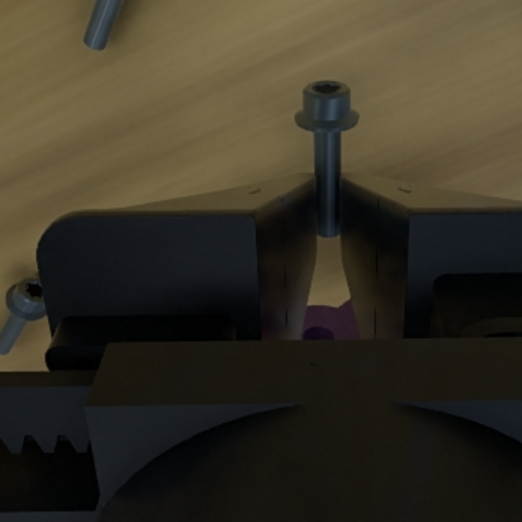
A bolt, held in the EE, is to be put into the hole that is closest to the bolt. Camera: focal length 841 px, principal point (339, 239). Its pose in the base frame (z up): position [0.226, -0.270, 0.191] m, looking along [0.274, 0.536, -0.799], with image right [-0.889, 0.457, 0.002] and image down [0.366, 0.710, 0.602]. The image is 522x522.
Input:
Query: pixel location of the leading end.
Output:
(328, 231)

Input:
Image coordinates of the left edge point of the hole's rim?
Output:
(302, 336)

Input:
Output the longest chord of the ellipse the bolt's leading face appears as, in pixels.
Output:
25 px

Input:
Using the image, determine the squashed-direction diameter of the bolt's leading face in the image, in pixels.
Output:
12 px

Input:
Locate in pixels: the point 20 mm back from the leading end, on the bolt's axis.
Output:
(327, 147)

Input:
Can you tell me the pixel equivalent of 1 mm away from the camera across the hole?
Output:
3.0

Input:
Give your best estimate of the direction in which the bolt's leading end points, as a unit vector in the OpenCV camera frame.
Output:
[0.01, 0.86, 0.51]

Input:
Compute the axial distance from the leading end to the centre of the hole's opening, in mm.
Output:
25.1 mm

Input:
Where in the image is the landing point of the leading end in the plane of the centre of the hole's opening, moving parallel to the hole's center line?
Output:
(325, 316)

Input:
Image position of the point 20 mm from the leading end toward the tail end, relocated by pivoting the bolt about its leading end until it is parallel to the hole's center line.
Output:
(331, 152)

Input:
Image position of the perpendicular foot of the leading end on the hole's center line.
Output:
(320, 251)

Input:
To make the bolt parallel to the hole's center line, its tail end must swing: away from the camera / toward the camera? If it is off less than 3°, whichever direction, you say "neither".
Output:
Toward

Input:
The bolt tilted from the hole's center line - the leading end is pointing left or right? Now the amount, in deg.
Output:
Right, 2°

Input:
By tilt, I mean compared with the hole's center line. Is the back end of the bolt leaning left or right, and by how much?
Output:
Left, 2°

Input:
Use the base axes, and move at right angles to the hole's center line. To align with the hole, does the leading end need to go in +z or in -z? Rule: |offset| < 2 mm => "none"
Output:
+z

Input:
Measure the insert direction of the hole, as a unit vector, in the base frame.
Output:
[0.49, 0.87, 0.00]

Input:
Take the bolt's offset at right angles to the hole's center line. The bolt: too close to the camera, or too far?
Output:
Too far

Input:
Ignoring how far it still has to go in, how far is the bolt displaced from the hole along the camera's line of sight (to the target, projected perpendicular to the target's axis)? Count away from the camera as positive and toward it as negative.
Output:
+7.0 mm

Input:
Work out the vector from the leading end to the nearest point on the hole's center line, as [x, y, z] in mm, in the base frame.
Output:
[1.4, -0.8, 7.0]

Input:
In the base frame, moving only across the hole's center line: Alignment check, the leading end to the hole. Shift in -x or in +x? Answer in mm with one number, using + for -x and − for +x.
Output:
-1.4
